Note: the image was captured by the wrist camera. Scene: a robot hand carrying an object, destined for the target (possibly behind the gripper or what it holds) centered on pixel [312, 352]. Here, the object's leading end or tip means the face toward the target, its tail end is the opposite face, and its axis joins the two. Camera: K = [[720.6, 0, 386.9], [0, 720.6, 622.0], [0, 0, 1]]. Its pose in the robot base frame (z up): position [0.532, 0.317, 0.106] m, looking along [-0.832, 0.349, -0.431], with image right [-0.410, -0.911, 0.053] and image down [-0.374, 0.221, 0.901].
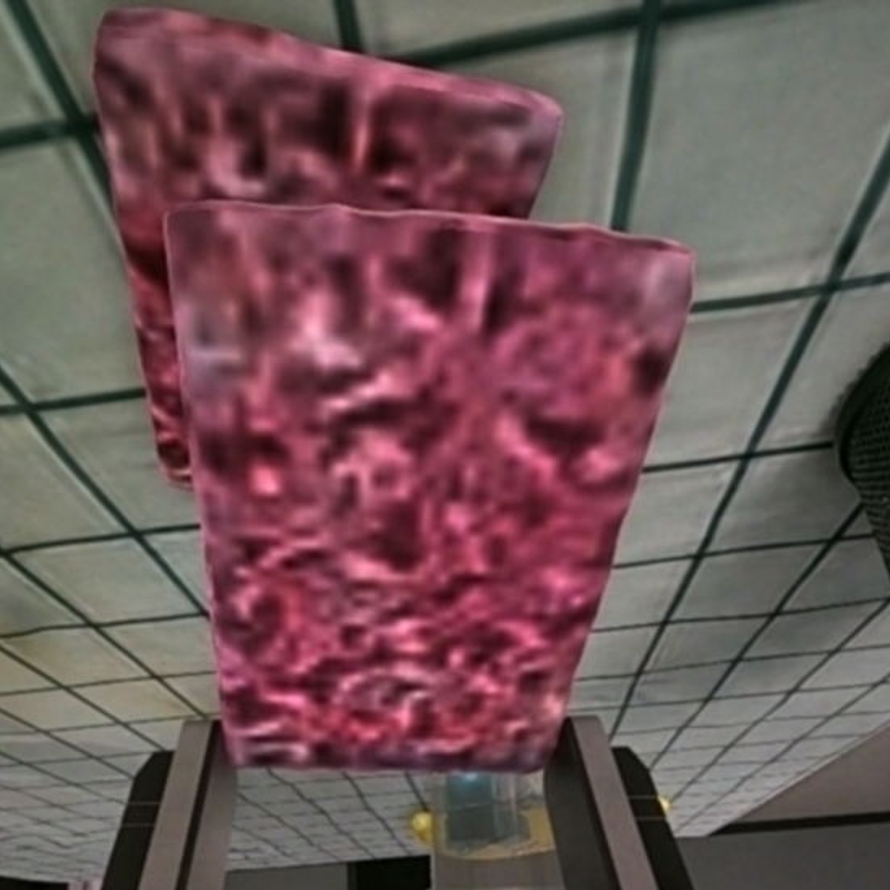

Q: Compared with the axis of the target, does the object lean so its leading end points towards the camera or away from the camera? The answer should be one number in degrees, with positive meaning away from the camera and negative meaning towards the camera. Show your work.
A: If it were straight, the object would be seen about 59° from end-on
It's seen about 35° from end-on
Its tail end leans 59 - 35 = 24° towards the camera, so its leading end points away from the camera
Answer: 24
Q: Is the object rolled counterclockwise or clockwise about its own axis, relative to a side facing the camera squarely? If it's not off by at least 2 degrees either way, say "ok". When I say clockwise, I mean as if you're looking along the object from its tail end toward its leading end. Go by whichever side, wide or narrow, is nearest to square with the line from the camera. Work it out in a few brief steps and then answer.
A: Across its leading end, its midline runs from (207, 547) to (603, 563)
Square to the camera, that would run from (212, 571) to (608, 539)
So it's rolled about 8° clockwise
Answer: Clockwise
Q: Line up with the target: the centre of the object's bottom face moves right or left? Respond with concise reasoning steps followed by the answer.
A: Leading end at (408, 555), target at (312, 352)
Gap along the axis ≈ 43.6 mm
Pushed straight on, it lands at (392, 342)
Its miss has a component of 80.0 px right
Scale that way ≈ 5.67 px/mm
Offset = 80.0 / 5.67 = 14.1 mm
Answer: Left
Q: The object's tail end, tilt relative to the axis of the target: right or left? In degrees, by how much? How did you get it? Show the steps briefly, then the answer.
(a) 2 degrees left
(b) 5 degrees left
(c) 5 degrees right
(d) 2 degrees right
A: Leading end at (408, 555)
10 mm back along its center line: (411, 596)
If it were straight, that would be at (413, 615)
The difference has a component of 2.2 px left
At about 7.06 px/mm, that's 2.2 / 7.06 = 0.3 mm
Its tail end leans asin(0.3 / 10) = 2° that way, so its leading end points right
Answer: a
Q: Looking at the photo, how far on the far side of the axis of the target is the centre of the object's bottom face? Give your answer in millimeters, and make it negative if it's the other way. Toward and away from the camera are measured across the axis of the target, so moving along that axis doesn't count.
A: -1.6
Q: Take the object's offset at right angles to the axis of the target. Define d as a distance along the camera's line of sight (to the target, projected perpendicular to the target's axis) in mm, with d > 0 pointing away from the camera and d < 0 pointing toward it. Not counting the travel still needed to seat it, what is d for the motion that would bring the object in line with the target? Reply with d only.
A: 1.6
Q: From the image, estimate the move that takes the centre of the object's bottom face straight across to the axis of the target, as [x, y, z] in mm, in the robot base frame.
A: [4.4, 13.5, 0.0]
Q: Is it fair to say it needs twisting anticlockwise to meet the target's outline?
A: No
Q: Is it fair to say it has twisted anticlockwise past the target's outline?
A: Yes
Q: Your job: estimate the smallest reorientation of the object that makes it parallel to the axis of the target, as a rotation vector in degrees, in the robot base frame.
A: [-9, -23, 0]
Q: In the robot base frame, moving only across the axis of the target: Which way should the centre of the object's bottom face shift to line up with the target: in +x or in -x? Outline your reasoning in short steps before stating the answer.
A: Move right ≈ -14.1 mm, along [-0.42, -0.91, 0.00]
Move away from the camera ≈ 1.6 mm, along [-0.91, 0.42, 0.00]
x: -14.1 × -0.42 + 1.6 × -0.91 = 4.5 mm
Answer: +x
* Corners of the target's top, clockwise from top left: (78, 21), (576, 104), (423, 508), (161, 493)
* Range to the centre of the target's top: 13.7 cm
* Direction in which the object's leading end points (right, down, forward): [-0.02, -0.64, 0.77]
